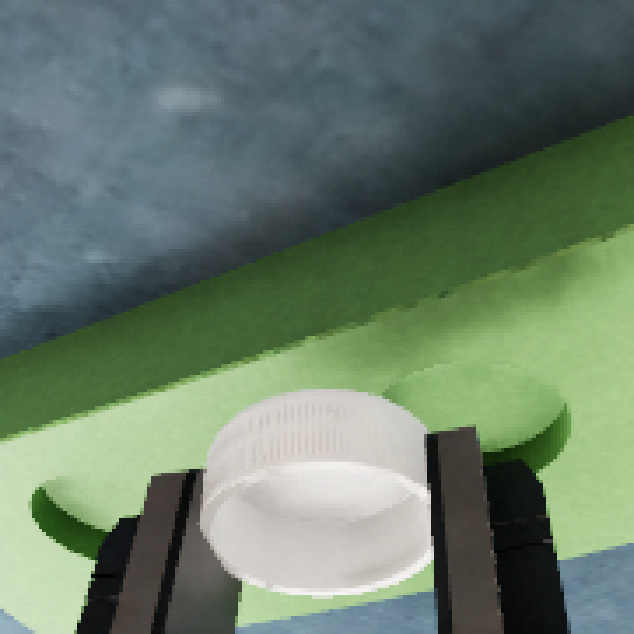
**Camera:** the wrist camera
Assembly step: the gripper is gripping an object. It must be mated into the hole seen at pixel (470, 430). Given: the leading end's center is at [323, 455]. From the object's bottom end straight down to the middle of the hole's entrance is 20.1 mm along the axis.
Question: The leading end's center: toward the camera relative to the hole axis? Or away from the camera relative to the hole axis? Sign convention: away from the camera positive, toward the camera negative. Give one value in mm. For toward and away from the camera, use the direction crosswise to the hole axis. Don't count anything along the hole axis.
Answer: -18.3
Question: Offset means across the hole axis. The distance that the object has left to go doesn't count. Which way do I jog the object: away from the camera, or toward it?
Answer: away
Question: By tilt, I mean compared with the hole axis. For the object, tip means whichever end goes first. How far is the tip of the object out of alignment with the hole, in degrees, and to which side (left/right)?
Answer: 6 degrees, left
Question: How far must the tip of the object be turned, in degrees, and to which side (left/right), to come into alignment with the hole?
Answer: 6 degrees, right
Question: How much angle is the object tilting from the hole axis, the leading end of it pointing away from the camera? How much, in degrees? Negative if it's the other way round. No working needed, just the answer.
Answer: 0
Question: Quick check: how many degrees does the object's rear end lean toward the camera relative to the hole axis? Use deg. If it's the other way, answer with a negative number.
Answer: 0
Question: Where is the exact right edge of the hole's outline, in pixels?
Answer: [570, 433]
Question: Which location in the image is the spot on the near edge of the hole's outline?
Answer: [478, 361]
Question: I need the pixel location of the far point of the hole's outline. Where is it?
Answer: [462, 489]
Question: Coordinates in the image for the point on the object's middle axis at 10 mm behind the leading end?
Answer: [324, 515]
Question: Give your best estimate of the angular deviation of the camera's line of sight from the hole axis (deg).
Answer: 52
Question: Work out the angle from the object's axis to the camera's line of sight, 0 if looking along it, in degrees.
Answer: 53
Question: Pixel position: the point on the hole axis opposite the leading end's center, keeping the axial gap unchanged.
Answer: [469, 535]
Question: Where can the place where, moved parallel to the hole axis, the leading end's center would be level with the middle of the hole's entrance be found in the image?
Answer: [335, 347]
